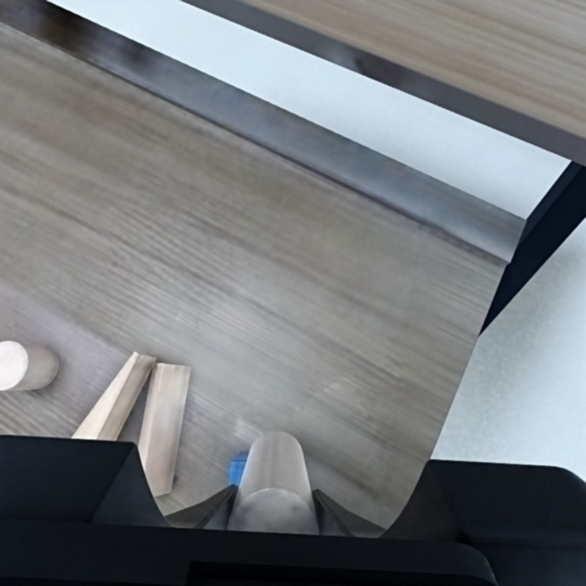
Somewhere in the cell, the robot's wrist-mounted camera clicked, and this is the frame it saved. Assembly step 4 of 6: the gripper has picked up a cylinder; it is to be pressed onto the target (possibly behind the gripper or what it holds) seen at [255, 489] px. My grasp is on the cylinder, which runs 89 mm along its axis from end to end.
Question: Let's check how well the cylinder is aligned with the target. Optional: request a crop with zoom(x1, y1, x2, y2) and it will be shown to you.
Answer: zoom(160, 330, 400, 570)
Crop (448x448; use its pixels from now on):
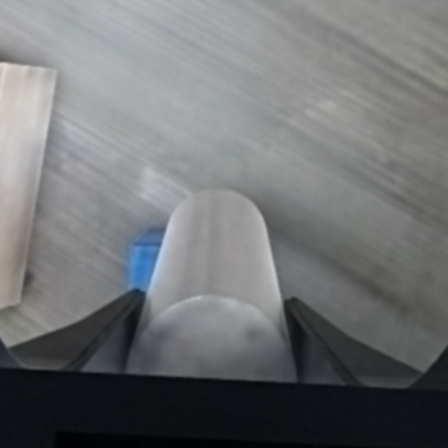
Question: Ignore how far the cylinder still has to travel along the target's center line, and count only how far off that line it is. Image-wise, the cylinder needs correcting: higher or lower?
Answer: Lower
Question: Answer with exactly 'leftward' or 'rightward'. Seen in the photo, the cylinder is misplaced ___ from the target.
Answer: rightward
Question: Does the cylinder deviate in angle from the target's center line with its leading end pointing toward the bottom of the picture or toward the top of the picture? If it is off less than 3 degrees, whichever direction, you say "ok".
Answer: up
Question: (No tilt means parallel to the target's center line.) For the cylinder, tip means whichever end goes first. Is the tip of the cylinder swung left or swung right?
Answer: It's swung left.
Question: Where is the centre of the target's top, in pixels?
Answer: (178, 298)
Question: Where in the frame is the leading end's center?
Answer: (216, 239)
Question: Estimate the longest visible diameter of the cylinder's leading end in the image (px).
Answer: 107
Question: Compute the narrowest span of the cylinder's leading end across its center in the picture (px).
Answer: 101
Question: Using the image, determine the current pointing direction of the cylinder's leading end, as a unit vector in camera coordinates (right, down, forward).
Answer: [-0.03, 0.14, 0.99]
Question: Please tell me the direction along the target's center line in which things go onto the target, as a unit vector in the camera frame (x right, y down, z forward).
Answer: [0.04, 0.23, 0.97]
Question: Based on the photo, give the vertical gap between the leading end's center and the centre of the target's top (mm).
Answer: 4.7
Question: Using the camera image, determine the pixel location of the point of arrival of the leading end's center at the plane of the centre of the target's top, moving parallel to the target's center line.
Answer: (217, 236)
